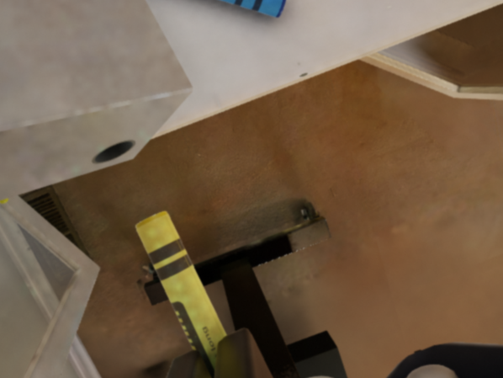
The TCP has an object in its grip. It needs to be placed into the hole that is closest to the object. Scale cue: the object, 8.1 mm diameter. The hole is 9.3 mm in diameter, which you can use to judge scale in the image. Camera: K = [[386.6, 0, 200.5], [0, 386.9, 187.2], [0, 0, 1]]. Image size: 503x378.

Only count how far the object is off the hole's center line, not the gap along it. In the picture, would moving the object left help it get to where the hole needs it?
Yes
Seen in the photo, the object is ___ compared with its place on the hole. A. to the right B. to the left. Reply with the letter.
A
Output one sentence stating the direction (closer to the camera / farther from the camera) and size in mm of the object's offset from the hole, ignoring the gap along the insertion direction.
The object is 4.0 mm farther from the camera.
